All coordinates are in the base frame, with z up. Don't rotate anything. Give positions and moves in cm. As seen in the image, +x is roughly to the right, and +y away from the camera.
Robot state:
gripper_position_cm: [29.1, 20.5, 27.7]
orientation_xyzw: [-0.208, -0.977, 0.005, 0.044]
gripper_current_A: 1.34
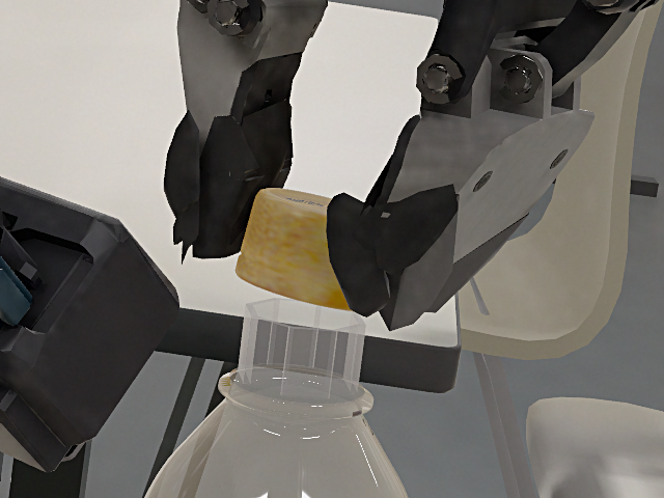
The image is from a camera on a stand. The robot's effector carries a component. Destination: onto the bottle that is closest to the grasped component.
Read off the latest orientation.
[-0.208, -0.977, 0.005, 0.044]
